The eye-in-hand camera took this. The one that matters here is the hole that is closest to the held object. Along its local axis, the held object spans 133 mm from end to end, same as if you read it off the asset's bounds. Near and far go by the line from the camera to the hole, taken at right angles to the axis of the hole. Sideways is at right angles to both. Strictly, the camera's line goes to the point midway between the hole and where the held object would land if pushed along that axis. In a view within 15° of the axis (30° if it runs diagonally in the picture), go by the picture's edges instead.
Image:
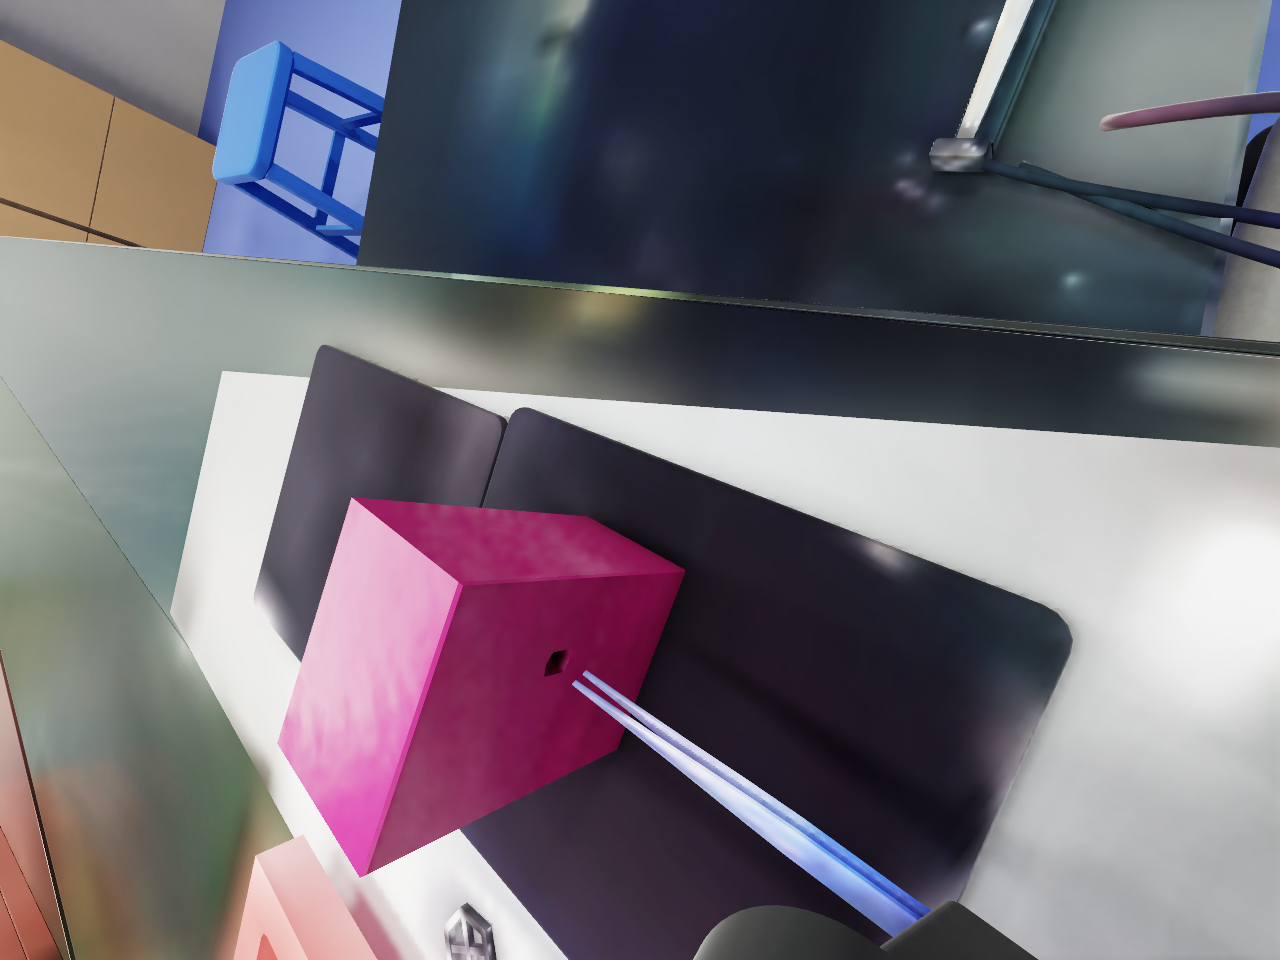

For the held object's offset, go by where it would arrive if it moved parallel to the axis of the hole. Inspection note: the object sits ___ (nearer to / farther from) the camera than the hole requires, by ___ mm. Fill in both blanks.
Nearer to, 5.5 mm
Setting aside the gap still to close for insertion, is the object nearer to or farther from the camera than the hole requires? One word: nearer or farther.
nearer
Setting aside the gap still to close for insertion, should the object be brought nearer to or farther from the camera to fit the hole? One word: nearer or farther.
farther
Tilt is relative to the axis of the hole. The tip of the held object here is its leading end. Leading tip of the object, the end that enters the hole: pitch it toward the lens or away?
Away
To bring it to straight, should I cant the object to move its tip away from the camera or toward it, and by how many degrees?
Tip away from the camera, 10°
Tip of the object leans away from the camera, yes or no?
No
